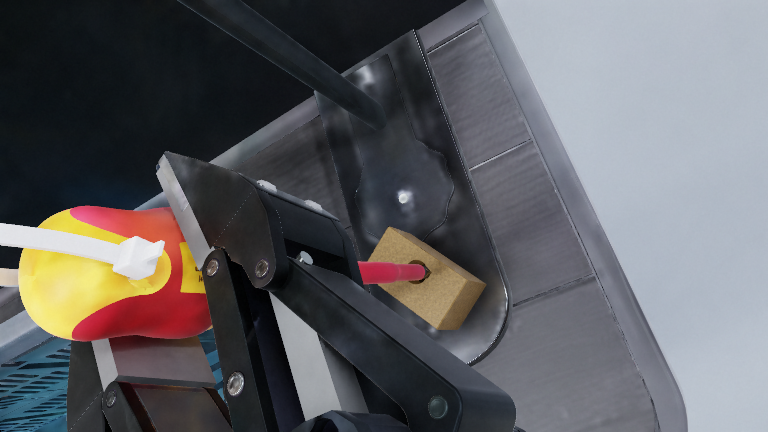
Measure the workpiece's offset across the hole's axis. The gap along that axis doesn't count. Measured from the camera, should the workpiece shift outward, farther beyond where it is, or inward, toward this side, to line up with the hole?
Outward

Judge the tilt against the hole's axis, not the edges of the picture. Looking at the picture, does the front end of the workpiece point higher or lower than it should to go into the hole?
higher

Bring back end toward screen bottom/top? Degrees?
Toward screen top, 5°

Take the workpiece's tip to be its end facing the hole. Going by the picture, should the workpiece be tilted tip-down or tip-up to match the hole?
tip-down
